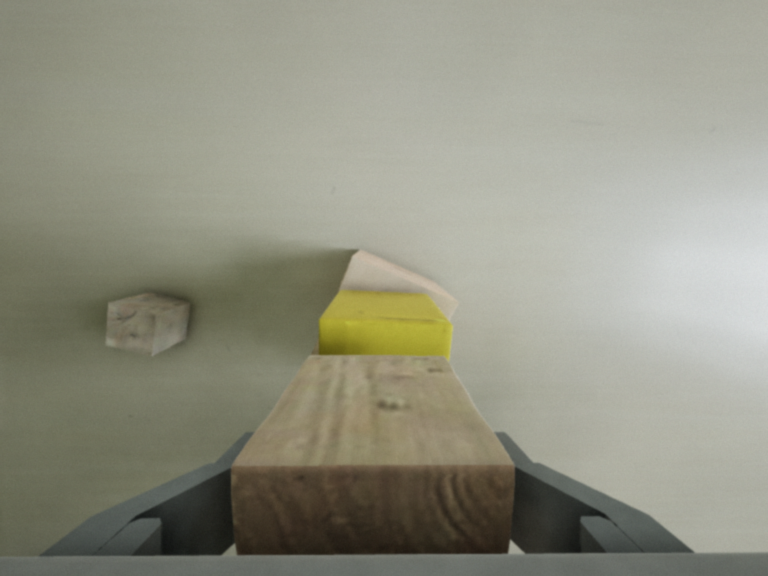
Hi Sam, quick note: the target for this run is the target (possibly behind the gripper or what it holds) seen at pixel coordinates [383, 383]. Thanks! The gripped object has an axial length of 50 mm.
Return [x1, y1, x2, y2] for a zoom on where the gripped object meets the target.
[110, 106, 580, 576]
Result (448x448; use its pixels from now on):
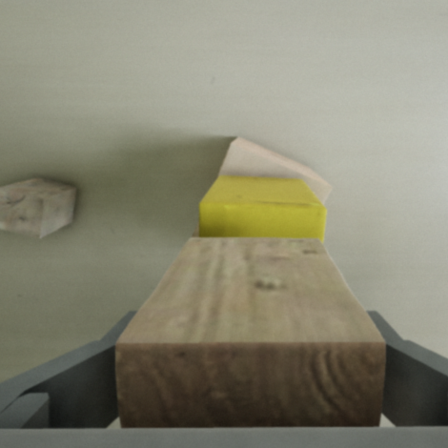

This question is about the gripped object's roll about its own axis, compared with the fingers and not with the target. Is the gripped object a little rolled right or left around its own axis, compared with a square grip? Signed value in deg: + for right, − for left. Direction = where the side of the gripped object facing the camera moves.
0.2

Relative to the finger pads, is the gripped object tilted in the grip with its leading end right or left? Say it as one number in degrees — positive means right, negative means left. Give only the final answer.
-0.2

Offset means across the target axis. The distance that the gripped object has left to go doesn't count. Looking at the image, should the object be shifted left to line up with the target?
No

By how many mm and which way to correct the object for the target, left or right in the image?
2.7 mm right

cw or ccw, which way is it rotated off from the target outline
ccw

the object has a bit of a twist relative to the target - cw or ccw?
ccw

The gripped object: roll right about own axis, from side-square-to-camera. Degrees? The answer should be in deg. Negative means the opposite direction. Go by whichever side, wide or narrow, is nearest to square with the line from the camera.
-0.7

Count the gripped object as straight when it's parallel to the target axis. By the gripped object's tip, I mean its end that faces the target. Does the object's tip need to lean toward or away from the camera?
It needs to lean toward the camera.

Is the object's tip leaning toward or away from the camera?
It's leaning away from the camera.

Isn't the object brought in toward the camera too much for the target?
No

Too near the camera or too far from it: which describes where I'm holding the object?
Too far from it.
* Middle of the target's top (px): x=260, y=264
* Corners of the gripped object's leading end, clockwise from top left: x=189, y=236, x=319, y=236, x=314, y=353, x=192, y=353
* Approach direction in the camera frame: [-0.02, -0.20, 0.98]
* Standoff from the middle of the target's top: 2.15 cm
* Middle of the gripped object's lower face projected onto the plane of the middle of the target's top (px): x=254, y=266
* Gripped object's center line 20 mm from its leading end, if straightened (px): x=253, y=340
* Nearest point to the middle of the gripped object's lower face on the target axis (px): x=261, y=294
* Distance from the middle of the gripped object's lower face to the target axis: 0.28 cm
